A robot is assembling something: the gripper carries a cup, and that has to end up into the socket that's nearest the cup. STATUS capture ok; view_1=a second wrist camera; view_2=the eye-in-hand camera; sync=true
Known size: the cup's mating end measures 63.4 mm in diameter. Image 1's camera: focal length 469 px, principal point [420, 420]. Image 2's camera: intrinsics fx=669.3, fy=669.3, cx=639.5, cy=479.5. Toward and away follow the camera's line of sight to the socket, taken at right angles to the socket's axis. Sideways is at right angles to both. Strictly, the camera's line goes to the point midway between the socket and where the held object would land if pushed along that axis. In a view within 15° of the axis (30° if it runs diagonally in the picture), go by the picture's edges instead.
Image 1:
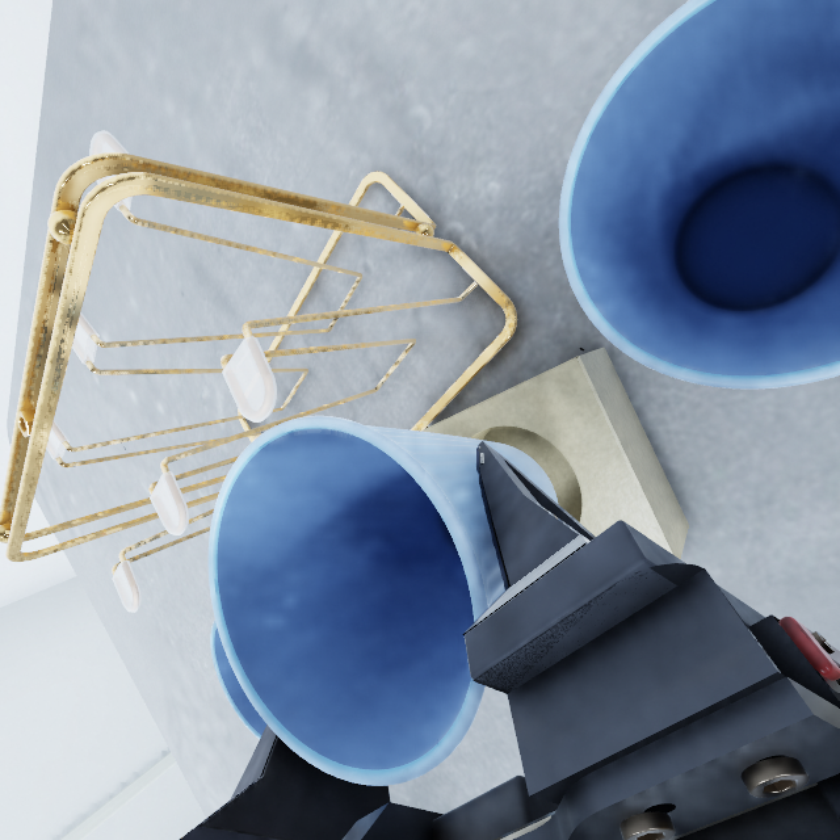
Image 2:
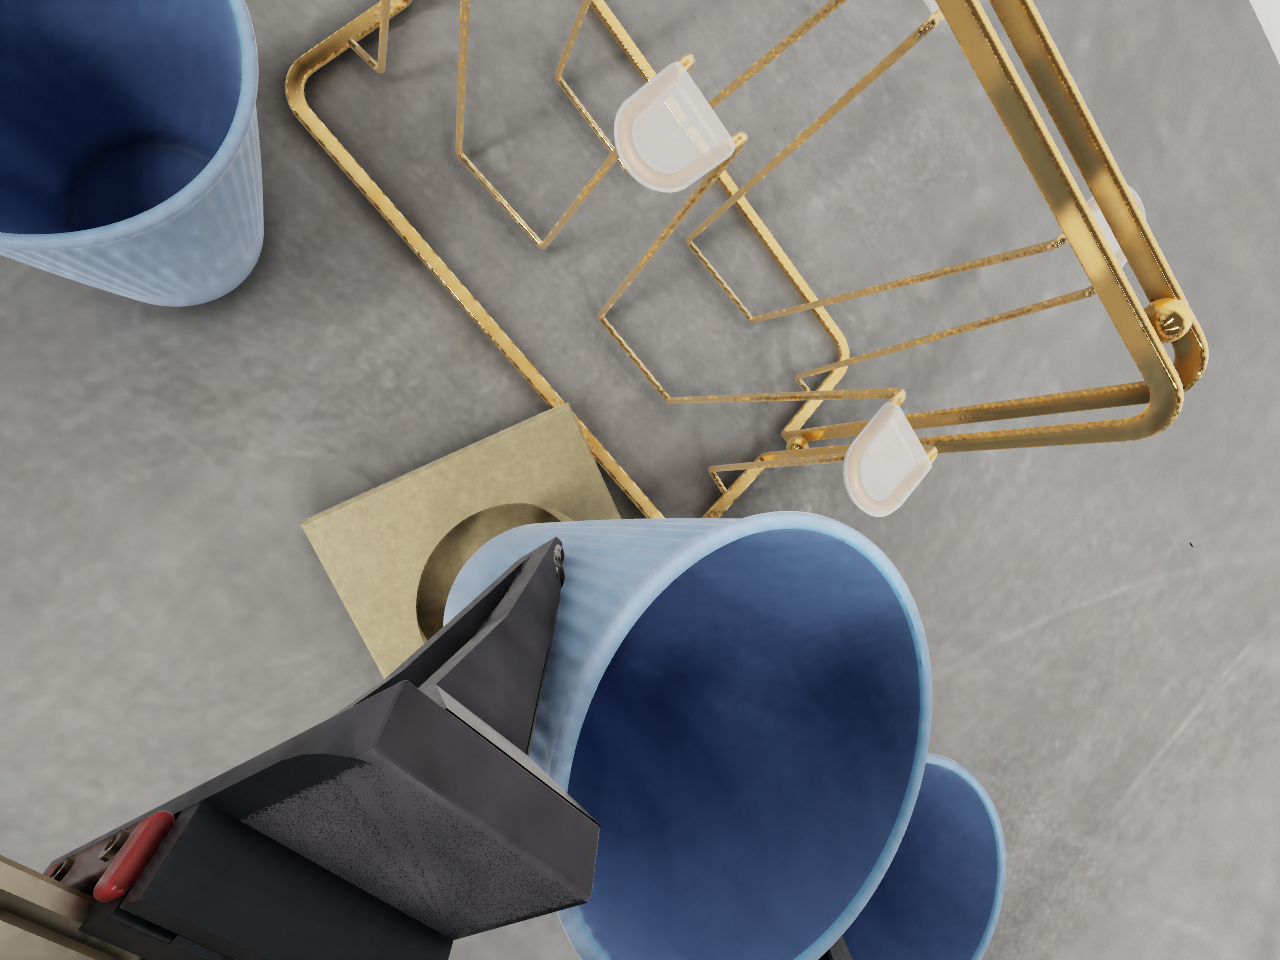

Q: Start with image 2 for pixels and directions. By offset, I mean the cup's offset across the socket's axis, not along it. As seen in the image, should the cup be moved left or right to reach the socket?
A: Left

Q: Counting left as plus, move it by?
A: 1 mm

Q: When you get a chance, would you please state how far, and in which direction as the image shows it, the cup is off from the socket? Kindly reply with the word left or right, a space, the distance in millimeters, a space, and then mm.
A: right 1 mm

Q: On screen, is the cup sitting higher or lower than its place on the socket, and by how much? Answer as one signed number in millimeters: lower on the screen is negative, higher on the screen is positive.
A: -1 mm

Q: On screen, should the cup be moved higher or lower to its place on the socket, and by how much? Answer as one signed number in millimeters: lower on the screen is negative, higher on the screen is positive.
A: +1 mm

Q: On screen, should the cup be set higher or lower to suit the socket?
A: higher

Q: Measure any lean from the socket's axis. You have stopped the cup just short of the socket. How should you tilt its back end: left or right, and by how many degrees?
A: Left, 10.3°

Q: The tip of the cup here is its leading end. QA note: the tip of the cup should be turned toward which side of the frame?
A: Right

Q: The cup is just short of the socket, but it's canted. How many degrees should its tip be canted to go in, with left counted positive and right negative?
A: -10.3°

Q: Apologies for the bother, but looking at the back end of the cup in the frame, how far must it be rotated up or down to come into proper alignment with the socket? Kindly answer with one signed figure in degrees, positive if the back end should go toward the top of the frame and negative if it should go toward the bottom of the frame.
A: +3.0°

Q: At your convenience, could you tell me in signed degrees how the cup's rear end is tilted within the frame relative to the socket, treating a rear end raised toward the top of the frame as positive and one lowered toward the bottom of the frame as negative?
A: -3.0°

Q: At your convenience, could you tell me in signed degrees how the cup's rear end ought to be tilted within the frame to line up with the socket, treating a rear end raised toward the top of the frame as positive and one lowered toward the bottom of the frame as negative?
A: +3.0°
